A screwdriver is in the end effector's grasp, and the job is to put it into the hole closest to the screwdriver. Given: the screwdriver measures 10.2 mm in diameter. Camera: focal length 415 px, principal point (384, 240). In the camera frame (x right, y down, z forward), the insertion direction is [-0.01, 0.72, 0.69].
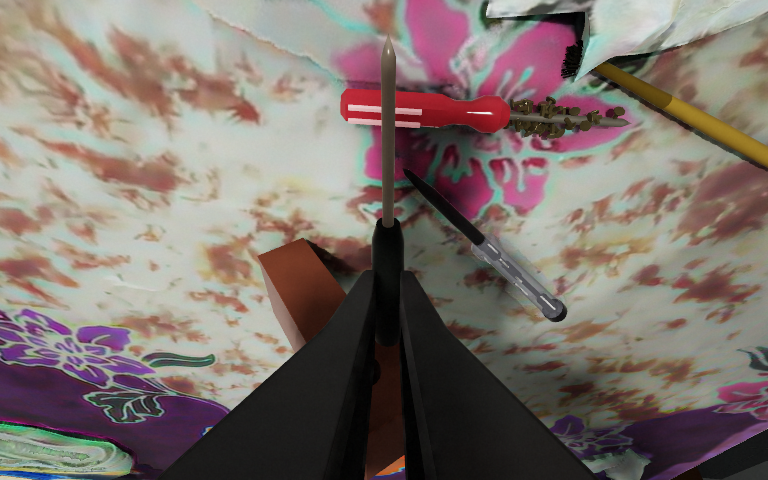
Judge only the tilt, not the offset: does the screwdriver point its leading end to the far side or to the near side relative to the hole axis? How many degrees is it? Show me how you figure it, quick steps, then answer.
If it were straight, the screwdriver would be seen about 33° from end-on
It's seen about 34° from end-on
Its tail end leans 34 - 33 = 1° to the far side, so its leading end points to the near side
Answer: 1° to the near side
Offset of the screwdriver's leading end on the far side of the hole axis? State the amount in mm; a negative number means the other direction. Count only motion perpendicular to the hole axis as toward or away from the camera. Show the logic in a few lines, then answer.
Leading end at (387, 337), hole at (363, 371)
Gap along the axis ≈ 25.2 mm
Pushed straight in, it lands at (386, 375)
Its miss has a component of 4.6 px to the near side
Scale that way ≈ 2.49 px/mm
Offset = 4.6 / 2.49 = 1.8 mm
Answer: -1.8
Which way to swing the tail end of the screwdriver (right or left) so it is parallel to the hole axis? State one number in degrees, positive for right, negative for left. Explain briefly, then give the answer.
Leading end at (387, 337)
50 mm back along its center line: (388, 220)
If it were straight, that would be at (391, 223)
The difference has a component of 3.5 px left
At about 4.08 px/mm, that's 3.5 / 4.08 = 0.9 mm
Its tail end leans asin(0.9 / 50) = 1° that way, so its leading end points right
Answer: 1
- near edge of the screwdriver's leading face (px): (388, 349)
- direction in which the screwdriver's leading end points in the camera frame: [0.01, 0.73, 0.68]
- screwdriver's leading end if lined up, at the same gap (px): (362, 333)
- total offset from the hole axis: 8.6 mm
